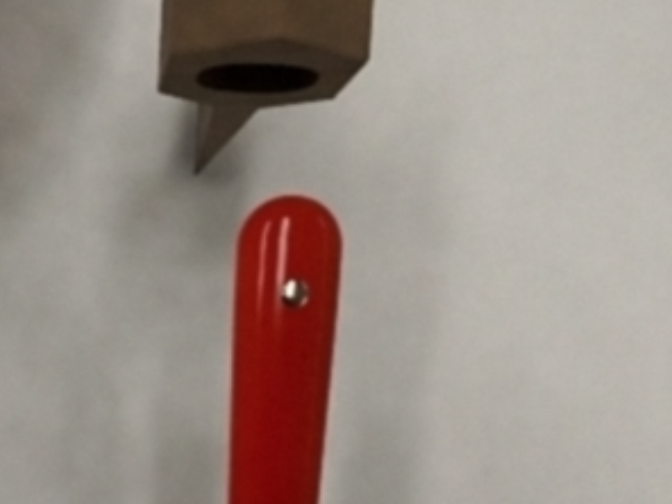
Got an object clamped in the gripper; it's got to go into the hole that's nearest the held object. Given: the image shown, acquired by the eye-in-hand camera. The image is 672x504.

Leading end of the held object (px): [292, 195]
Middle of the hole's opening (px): [256, 79]
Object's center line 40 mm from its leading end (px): [276, 432]
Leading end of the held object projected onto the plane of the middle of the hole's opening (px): [300, 66]

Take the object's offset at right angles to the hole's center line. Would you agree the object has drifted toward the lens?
Yes

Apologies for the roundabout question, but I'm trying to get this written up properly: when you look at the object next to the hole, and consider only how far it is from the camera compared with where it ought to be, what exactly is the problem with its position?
It's too close to the camera

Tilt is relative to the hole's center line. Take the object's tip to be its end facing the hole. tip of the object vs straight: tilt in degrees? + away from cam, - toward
-4°

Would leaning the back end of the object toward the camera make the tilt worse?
No

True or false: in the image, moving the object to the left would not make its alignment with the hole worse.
True

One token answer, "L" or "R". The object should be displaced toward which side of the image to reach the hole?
L
